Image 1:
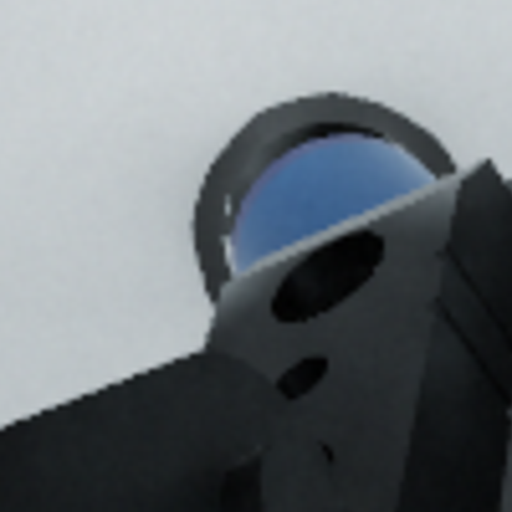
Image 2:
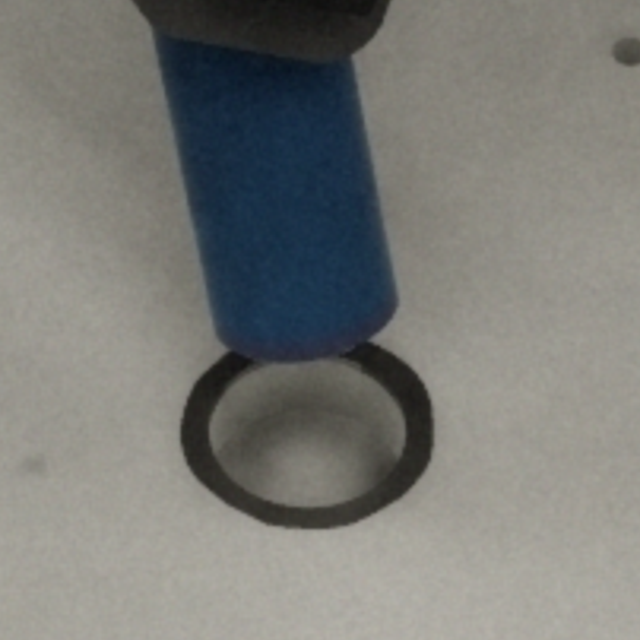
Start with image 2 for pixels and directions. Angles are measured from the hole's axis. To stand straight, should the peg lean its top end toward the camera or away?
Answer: toward
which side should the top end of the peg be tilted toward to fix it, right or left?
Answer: right
